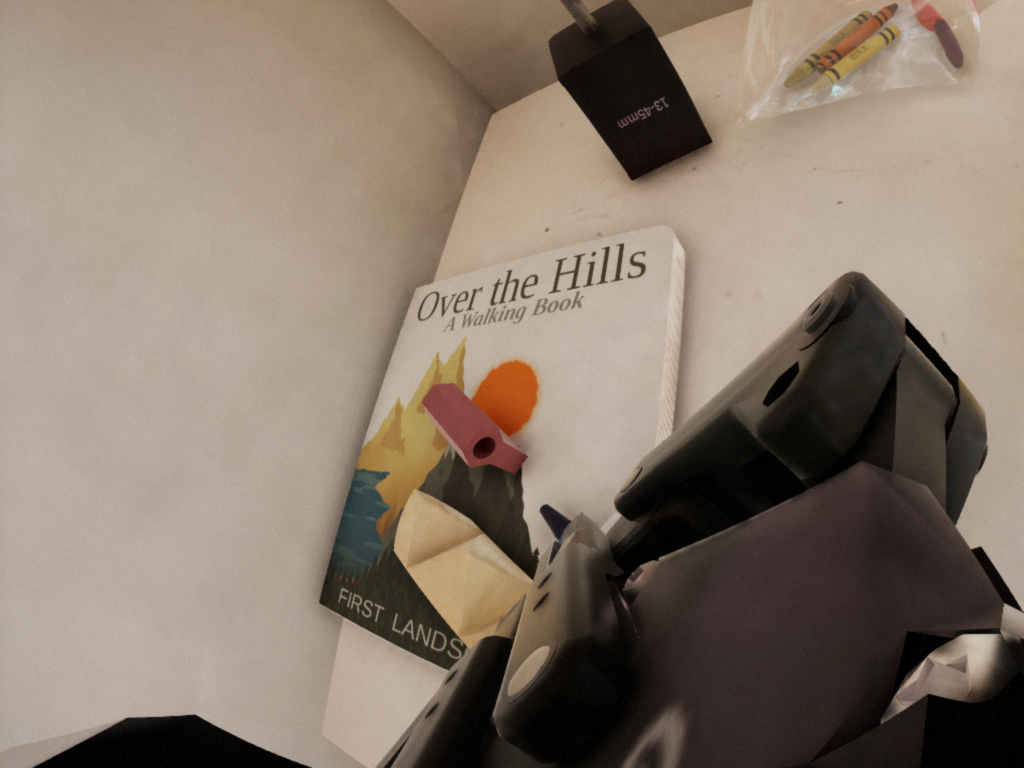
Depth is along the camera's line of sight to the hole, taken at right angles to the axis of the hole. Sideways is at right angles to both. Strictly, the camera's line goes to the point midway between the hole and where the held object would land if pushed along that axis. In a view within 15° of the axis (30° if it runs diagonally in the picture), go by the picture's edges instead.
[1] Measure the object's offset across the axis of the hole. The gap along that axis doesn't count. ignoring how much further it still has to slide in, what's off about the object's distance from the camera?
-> it's too far
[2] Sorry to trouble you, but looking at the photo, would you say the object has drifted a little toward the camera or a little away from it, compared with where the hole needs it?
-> away
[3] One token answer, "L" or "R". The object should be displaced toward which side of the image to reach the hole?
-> L
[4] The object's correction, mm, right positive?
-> -0.7 mm
